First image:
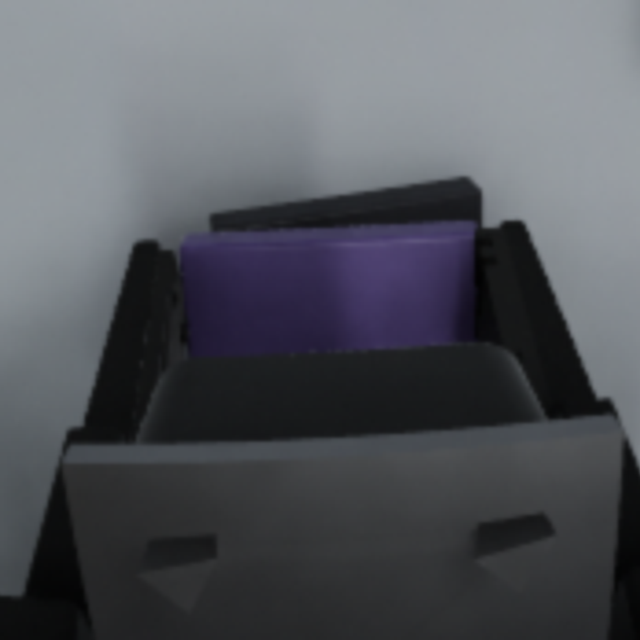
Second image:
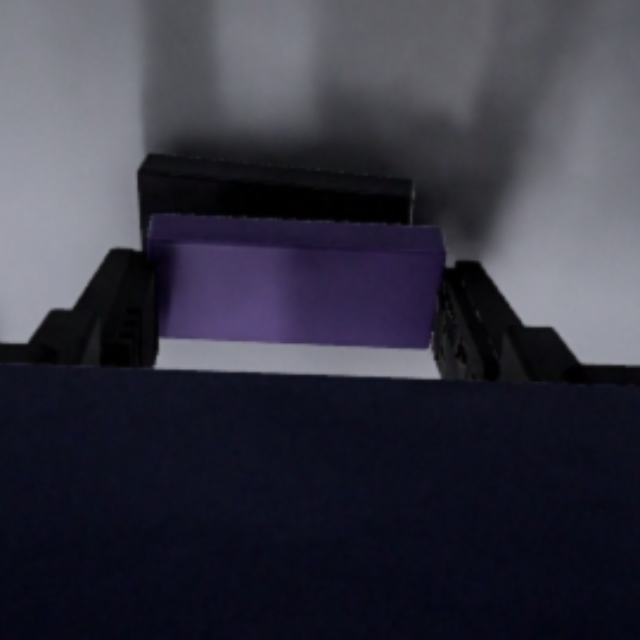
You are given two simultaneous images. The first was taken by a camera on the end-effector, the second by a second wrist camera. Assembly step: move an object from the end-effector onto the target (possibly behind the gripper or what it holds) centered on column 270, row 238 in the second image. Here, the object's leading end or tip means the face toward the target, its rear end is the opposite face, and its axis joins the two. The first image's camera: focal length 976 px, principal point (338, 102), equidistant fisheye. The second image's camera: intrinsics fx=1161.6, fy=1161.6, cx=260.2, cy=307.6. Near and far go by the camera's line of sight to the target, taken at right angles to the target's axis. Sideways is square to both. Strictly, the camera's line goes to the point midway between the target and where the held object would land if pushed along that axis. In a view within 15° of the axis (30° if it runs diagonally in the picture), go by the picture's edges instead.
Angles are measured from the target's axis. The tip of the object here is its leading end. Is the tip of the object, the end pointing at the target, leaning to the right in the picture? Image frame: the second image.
No
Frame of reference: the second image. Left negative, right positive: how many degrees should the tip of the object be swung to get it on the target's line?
11°
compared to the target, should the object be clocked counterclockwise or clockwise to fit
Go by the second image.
counterclockwise
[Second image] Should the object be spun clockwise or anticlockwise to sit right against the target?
anticlockwise
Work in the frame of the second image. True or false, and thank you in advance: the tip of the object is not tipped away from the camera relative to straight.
True
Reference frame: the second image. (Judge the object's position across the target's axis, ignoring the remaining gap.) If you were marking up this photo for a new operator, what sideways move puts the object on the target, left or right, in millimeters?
Left, 5 mm
